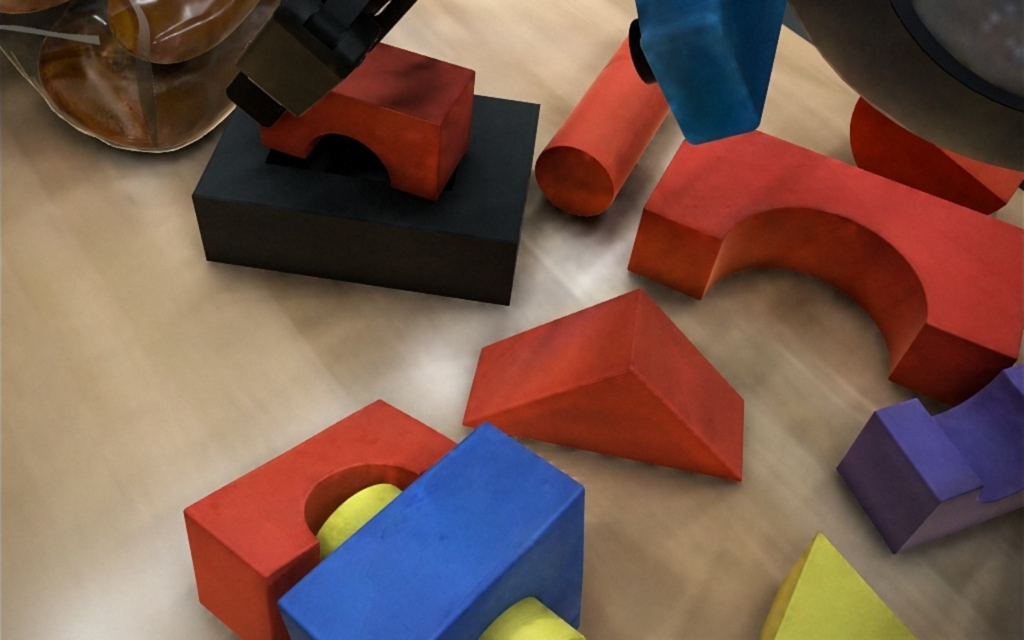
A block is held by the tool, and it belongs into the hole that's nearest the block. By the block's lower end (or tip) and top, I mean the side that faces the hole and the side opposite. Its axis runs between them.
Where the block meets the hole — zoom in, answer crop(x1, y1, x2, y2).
crop(160, 0, 550, 390)
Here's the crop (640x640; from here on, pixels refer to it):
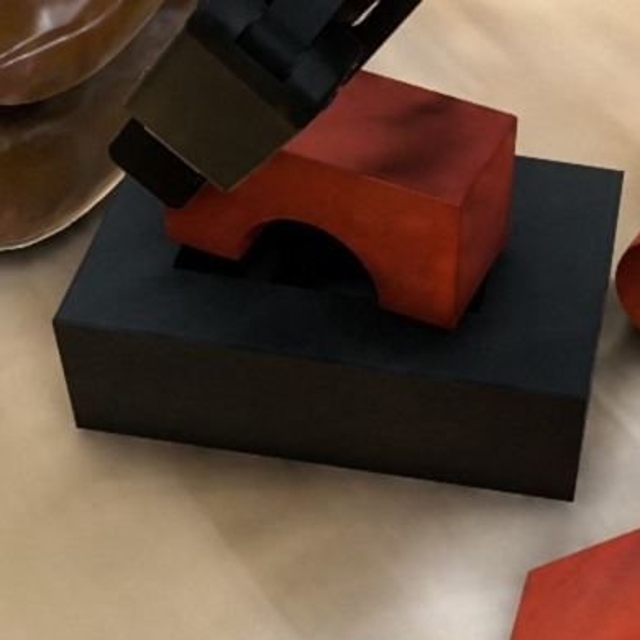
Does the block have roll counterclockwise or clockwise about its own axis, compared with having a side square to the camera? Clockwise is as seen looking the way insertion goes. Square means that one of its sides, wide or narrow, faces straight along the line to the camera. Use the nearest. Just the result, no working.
Clockwise
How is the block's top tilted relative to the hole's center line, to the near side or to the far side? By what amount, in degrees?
0°
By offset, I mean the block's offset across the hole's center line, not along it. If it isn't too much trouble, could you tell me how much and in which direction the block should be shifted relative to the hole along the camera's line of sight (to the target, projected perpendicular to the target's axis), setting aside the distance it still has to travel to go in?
2.8 mm away from the camera
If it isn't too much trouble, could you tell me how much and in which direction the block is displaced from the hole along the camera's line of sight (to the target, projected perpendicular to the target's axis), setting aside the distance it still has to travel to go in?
2.8 mm toward the camera
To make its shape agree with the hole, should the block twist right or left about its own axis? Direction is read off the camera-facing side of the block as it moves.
Right
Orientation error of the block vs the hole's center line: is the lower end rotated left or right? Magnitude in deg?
1° left
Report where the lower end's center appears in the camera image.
[340, 240]
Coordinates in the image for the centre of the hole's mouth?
[341, 241]
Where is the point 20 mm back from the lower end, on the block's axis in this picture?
[339, 175]
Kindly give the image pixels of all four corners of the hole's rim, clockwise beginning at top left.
[212, 173], [502, 216], [479, 314], [171, 268]
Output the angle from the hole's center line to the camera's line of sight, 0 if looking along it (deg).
50
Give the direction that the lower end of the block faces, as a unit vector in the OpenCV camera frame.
[-0.10, 0.64, 0.76]
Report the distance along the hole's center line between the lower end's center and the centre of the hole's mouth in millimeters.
2.6 mm
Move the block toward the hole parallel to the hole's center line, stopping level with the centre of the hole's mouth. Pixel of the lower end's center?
[340, 249]
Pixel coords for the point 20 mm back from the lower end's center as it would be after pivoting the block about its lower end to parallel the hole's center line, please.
[337, 175]
